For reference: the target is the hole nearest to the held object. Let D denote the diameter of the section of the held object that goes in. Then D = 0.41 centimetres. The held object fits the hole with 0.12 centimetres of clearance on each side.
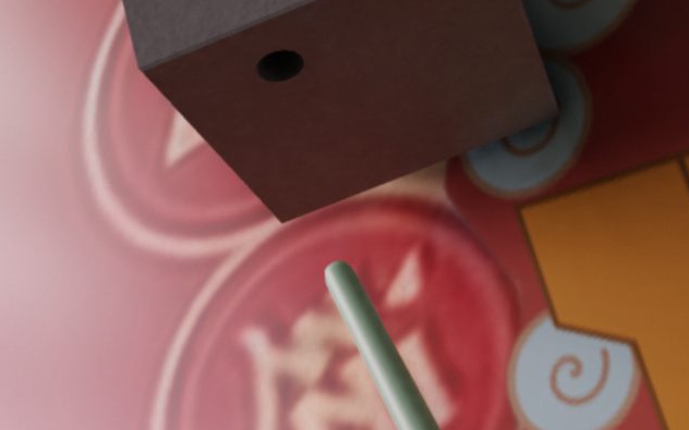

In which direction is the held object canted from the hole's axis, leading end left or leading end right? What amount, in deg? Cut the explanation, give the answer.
left, 9°
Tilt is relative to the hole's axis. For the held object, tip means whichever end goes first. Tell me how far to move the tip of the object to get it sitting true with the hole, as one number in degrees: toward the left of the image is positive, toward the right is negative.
-9°
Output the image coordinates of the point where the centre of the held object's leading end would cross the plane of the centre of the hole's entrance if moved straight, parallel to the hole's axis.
(274, 50)
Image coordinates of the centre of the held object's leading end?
(335, 267)
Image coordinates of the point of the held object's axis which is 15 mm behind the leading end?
(378, 350)
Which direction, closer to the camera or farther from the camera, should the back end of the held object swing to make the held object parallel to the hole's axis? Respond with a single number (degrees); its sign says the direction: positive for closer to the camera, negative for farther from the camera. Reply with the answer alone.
-16
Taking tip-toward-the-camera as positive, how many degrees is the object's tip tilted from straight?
-16 degrees
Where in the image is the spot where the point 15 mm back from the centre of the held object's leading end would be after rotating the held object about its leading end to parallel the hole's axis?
(364, 373)
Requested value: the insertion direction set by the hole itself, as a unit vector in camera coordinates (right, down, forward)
[-0.28, -0.91, 0.31]
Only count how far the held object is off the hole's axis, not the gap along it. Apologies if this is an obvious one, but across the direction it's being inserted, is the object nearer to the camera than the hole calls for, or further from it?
nearer
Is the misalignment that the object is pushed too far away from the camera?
No
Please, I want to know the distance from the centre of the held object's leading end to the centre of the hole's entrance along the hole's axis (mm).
33.8 mm
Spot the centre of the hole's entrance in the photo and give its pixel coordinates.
(280, 66)
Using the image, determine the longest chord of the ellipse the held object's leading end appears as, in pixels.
29 px
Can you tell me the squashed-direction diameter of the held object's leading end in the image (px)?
20 px
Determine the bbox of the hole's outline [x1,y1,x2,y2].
[256, 50, 303, 81]
